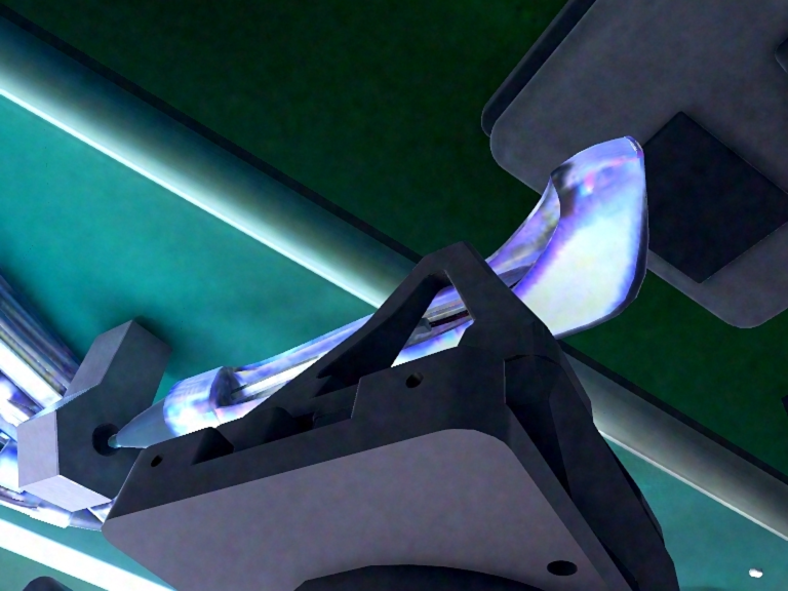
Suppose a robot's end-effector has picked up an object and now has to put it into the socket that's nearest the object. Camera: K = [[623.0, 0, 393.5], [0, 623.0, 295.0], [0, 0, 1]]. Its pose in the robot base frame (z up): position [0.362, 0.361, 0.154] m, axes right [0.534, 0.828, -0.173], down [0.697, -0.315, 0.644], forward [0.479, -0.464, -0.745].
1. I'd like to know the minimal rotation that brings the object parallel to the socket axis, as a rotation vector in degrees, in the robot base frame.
[8, 0, 3]

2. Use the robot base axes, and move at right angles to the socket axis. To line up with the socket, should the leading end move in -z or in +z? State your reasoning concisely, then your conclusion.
Move down in the image ≈ -1.5 mm, along [0.79, 0.00, 0.61]
Move away from the camera ≈ -0.1 mm, along [0.61, 0.00, -0.79]
z: -1.5 × 0.61 + -0.1 × -0.79 = -0.8 mm
Answer: -z

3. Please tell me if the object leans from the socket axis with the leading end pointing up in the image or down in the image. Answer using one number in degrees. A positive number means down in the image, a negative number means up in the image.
2

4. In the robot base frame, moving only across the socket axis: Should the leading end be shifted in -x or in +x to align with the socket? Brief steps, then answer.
Move down in the image ≈ -1.5 mm, along [0.79, 0.00, 0.61]
Move away from the camera ≈ -0.1 mm, along [0.61, 0.00, -0.79]
x: -1.5 × 0.79 + -0.1 × 0.61 = -1.2 mm
Answer: -x

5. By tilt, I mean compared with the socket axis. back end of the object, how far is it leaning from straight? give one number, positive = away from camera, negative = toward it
+8°
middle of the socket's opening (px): (107,439)
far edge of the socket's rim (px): (121,434)
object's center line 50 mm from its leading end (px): (227,397)
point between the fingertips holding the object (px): (465,279)
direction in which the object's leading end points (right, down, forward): [-0.87, 0.36, 0.33]

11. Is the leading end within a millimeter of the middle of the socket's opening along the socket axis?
yes
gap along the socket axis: 1.0 mm
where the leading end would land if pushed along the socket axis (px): (109,443)
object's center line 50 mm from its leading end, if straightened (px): (214,408)
